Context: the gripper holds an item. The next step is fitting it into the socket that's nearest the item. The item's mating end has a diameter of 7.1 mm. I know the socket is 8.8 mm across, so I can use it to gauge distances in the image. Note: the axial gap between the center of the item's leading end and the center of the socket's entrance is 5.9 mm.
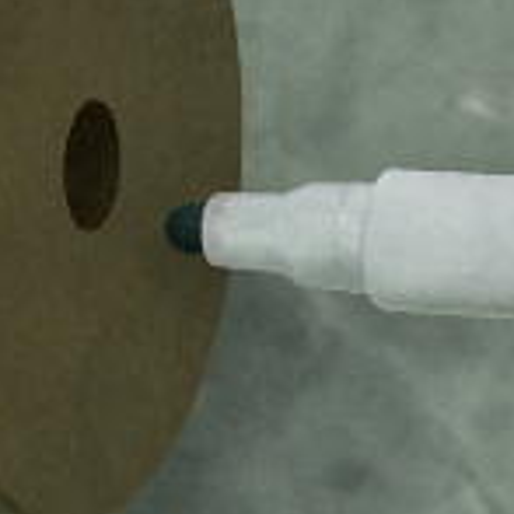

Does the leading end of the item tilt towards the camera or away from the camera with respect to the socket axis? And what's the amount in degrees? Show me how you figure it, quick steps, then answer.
If it were straight, the item would be seen about 65° from end-on
It's seen about 67° from end-on
Its tail end leans 67 - 65 = 2° away from the camera, so its leading end points towards the camera
Answer: Towards, 2°
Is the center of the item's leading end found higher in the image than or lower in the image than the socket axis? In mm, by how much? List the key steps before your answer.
Leading end at (166, 226), socket at (92, 165)
Gap along the axis ≈ 5.9 mm
Pushed straight in, it lands at (85, 221)
Its miss has a component of 56.3 px down in the image
Scale that way ≈ 15.15 px/mm
Offset = 56.3 / 15.15 = 3.7 mm
Answer: Lower, 3.7 mm
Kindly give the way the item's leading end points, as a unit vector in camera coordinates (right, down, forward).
[-0.92, -0.07, 0.39]
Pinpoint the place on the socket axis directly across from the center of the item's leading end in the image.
(172, 170)
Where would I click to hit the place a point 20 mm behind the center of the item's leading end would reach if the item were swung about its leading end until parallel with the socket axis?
(445, 242)
